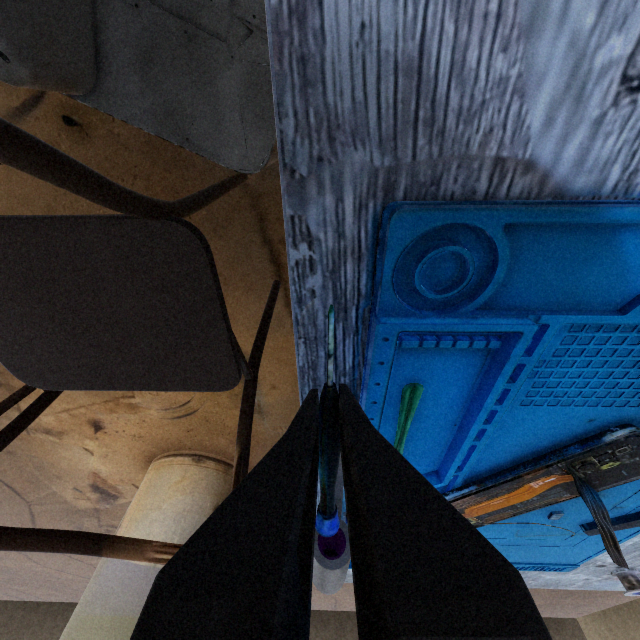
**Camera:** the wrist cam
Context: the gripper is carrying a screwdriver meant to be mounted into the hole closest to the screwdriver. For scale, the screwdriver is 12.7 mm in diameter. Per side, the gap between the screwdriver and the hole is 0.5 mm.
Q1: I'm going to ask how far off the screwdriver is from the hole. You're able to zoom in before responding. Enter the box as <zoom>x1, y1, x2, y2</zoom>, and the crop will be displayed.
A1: <zoom>240, 450, 380, 590</zoom>
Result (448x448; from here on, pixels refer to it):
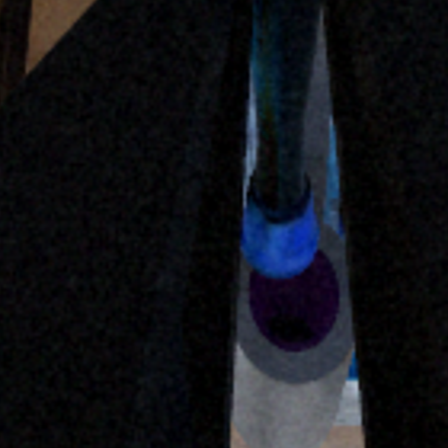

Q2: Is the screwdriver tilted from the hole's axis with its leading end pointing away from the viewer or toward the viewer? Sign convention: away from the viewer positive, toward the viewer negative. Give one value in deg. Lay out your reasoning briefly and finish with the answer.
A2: Leading end at (278, 238)
30 mm back along its center line: (281, 104)
If it were straight, that would be at (284, 158)
The difference has a component of 55.6 px away from the viewer
At about 7.56 px/mm, that's 55.6 / 7.56 = 7.4 mm
Its rear end leans asin(7.4 / 30) = 14° that way, so its leading end points toward the viewer
Answer: -14

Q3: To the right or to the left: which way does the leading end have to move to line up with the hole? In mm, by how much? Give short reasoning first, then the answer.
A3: Leading end at (278, 238), hole at (293, 292)
Gap along the axis ≈ 23.9 mm
Pushed straight in, it lands at (274, 288)
Its miss has a component of 19.7 px to the left
Scale that way ≈ 5.72 px/mm
Offset = 19.7 / 5.72 = 3.4 mm
Answer: right, 3.4 mm

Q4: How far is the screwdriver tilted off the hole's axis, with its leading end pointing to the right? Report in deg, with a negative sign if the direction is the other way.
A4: 3

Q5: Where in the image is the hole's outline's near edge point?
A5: (289, 342)

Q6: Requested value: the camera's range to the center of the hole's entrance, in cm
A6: 19.7 cm
